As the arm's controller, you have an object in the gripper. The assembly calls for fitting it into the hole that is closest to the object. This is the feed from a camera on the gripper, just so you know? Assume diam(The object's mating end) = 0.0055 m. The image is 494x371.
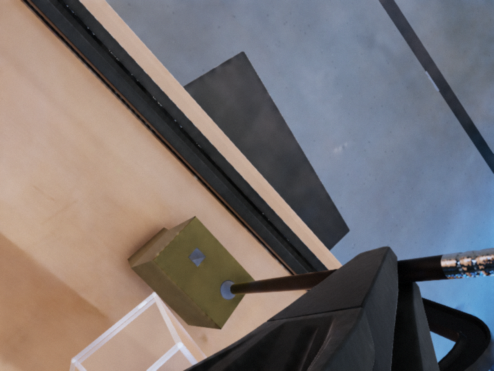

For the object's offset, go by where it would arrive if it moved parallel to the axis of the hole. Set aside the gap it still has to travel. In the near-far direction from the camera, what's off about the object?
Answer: It's too near the camera.

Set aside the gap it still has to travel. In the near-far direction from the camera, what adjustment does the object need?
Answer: Move it farther from the camera.

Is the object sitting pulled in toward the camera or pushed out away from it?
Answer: Pulled in toward the camera, 1.7 mm.
